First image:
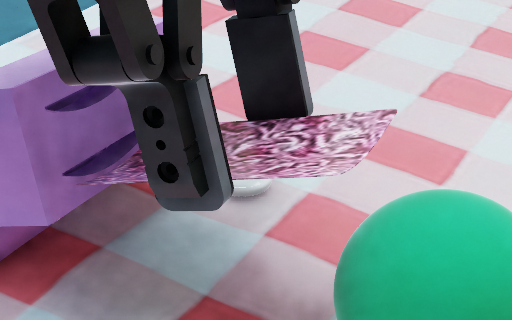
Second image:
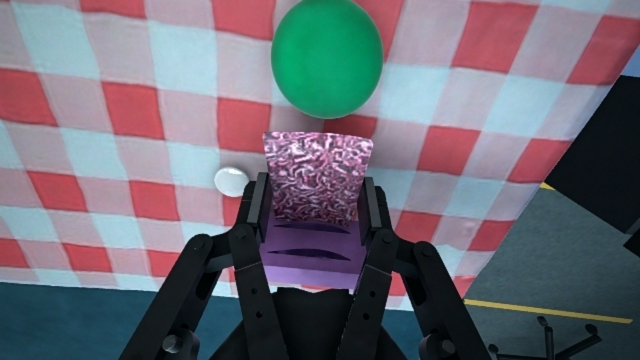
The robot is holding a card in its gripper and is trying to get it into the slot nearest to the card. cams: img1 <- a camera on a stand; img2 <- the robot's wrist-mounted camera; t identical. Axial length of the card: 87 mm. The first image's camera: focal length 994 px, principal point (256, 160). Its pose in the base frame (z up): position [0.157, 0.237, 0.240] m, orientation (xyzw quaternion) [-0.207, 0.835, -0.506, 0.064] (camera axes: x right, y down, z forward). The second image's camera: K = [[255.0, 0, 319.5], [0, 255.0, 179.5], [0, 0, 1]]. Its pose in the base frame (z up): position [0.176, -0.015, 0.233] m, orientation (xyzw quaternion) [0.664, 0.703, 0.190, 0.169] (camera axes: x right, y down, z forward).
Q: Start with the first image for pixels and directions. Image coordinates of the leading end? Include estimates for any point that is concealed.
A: (122, 158)
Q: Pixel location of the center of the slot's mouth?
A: (117, 150)
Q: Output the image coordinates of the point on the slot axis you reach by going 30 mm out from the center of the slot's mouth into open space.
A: (196, 146)
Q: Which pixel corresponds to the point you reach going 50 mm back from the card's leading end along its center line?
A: (258, 150)
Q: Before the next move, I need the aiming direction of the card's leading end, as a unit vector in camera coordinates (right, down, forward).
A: [-0.89, 0.05, 0.46]
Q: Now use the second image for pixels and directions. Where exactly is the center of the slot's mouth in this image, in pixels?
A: (312, 226)
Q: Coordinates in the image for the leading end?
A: (312, 222)
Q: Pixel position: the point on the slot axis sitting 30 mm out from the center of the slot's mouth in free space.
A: (313, 203)
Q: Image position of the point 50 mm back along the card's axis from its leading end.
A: (315, 180)
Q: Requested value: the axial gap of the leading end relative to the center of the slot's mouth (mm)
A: 1 mm
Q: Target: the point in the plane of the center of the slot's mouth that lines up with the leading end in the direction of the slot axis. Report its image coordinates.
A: (312, 223)
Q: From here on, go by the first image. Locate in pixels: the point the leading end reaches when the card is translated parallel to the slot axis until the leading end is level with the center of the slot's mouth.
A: (119, 158)
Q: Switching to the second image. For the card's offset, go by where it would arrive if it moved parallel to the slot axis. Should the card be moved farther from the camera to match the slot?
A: No
